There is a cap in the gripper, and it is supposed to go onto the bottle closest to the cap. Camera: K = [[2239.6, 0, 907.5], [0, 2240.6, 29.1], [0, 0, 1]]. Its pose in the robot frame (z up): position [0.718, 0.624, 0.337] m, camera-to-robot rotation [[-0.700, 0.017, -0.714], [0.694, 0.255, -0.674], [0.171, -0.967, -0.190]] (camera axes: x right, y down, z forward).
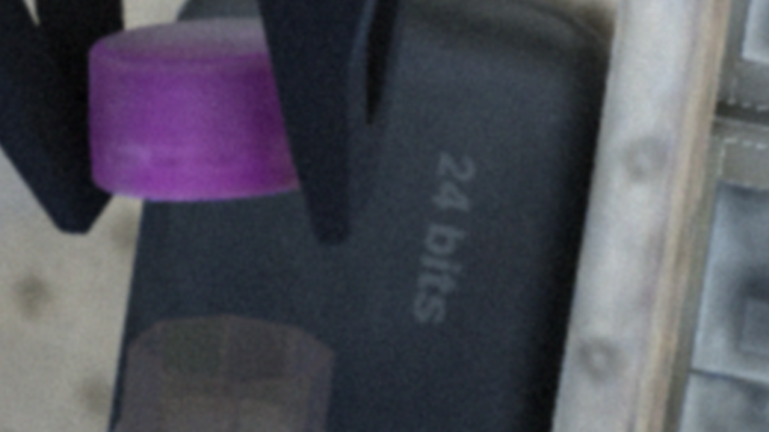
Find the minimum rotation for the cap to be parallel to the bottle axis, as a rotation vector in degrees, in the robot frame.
[-7, -7, 0]

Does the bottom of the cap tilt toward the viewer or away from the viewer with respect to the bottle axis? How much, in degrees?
Toward, 2.8°

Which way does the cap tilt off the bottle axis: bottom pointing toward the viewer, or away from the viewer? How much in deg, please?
Toward, 2.8°

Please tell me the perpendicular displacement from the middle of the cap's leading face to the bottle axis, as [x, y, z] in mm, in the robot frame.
[-1.4, 5.7, 0.0]

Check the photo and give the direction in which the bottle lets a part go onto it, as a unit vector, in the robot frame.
[0.00, 0.00, -1.00]

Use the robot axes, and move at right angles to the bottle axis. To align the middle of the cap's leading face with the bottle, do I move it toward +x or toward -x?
-x

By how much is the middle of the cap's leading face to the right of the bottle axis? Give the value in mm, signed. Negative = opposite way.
-4.0

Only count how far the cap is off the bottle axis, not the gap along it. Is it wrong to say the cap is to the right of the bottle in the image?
Yes

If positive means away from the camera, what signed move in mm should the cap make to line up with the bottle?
-4.2 mm

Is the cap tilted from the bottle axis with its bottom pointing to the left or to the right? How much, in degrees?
Right, 9.2°
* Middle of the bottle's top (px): (233, 349)
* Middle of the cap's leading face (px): (220, 170)
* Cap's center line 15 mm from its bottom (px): (214, 53)
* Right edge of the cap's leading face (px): (344, 163)
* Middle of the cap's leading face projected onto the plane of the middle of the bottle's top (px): (201, 334)
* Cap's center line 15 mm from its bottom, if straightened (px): (234, 54)
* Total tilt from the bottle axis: 9.6°
